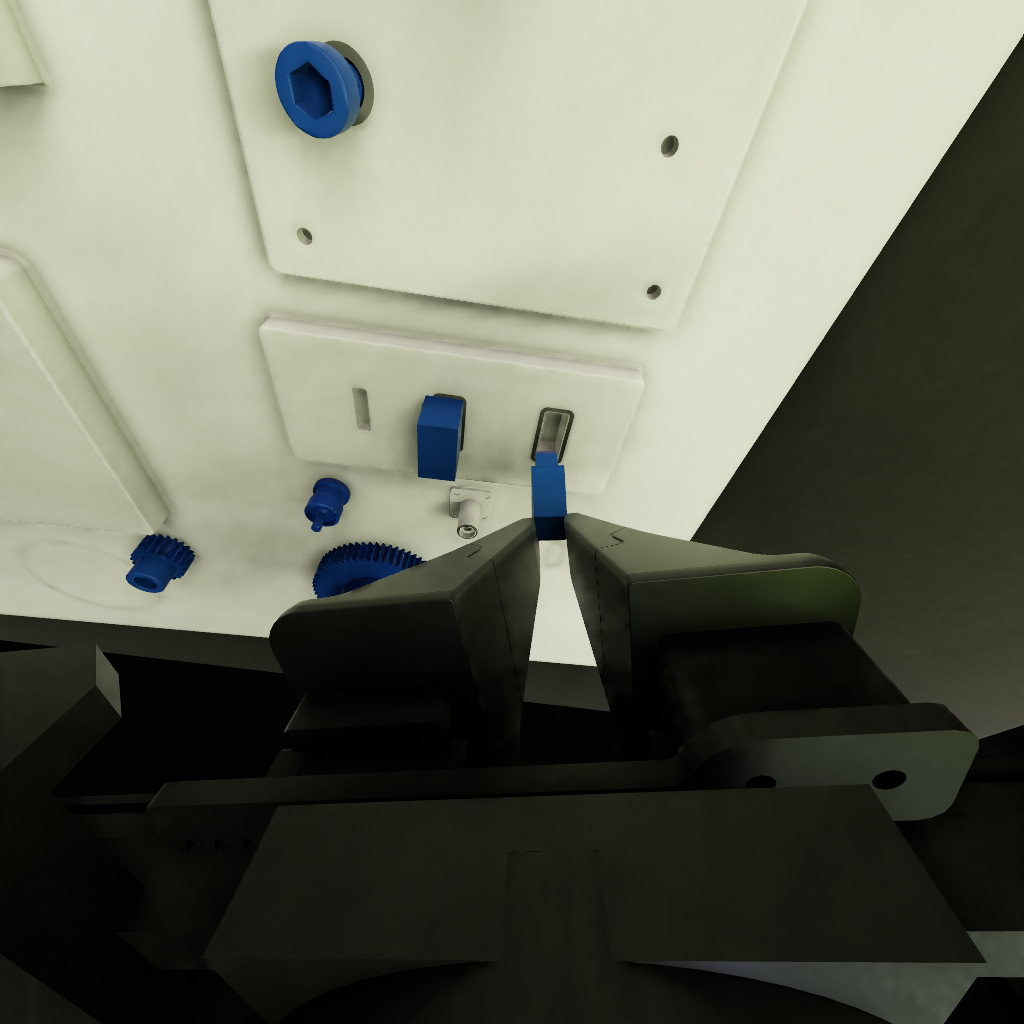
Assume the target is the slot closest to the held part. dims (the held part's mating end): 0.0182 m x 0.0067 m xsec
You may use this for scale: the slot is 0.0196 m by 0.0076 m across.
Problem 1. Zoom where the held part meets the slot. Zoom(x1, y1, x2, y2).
zoom(440, 370, 660, 590)
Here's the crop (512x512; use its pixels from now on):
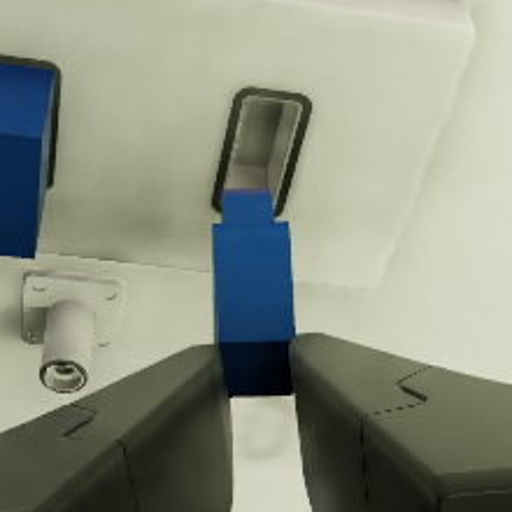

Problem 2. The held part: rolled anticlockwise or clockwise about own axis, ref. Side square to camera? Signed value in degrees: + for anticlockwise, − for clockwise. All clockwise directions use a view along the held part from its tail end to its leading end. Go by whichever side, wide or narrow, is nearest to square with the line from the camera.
-5

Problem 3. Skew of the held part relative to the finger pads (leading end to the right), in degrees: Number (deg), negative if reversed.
-1

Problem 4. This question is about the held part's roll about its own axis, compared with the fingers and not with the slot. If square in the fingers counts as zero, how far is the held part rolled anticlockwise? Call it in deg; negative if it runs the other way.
-7

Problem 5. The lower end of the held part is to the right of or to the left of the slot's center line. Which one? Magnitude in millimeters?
3 mm left

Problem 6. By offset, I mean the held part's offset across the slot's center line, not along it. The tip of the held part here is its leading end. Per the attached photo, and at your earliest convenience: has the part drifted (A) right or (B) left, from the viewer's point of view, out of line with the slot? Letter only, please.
B

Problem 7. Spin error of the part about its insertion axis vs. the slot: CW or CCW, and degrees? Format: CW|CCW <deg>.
CCW 10

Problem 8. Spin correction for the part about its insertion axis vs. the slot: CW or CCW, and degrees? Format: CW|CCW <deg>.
CW 10

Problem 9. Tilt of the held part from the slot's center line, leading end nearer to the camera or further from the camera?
further

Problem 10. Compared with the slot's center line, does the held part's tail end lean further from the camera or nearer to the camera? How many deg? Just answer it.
4° nearer

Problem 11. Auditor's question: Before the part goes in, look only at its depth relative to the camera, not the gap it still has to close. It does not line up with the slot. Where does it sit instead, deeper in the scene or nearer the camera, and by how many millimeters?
Deeper in the scene, 4 mm

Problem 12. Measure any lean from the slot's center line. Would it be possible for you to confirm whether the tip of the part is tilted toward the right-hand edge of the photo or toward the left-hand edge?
It is tilted toward the left-hand edge.

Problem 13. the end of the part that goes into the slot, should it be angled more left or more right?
right
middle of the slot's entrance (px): (259, 157)
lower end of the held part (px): (245, 242)
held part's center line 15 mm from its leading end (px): (251, 312)
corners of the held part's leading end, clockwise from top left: (221, 189), (271, 188), (267, 291), (221, 292)
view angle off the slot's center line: 37°
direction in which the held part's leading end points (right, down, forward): [0.00, -0.67, 0.74]
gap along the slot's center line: 14 mm
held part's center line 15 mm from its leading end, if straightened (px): (248, 317)
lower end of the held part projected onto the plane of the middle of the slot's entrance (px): (242, 179)
